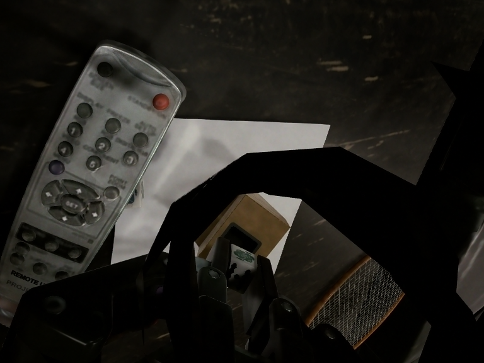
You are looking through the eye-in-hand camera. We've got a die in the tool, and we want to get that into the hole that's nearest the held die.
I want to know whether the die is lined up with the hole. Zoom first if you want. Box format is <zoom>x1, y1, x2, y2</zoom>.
<zoom>170, 190, 270, 290</zoom>
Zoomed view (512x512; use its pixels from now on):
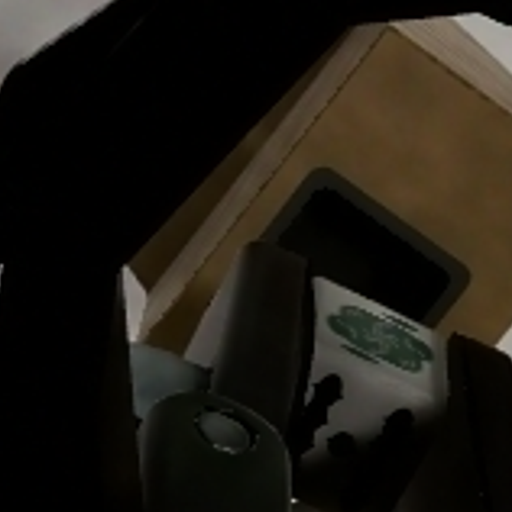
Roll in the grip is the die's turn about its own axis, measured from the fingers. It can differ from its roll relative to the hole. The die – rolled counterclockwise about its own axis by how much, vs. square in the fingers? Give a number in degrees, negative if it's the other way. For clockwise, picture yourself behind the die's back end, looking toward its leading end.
-1
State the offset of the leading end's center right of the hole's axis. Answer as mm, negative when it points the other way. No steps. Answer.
0.2
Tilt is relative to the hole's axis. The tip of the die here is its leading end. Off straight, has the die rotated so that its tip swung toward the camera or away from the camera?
Toward the camera
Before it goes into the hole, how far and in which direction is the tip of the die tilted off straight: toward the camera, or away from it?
6° toward the camera
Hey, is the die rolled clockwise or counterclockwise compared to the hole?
Counterclockwise
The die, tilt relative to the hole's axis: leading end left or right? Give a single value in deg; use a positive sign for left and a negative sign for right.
-2
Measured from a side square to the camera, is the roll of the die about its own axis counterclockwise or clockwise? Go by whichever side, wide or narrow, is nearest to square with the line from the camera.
Clockwise
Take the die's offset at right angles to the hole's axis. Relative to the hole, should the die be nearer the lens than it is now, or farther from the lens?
Farther
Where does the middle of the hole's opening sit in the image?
[338, 294]
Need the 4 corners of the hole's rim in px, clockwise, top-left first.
[322, 182], [455, 277], [355, 403], [222, 310]
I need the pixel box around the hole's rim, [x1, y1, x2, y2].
[222, 182, 455, 403]
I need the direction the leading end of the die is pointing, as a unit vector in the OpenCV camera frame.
[-0.01, -0.27, 0.96]
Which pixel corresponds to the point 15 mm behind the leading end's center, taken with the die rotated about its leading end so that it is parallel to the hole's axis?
[348, 421]
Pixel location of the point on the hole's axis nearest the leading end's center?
[343, 377]
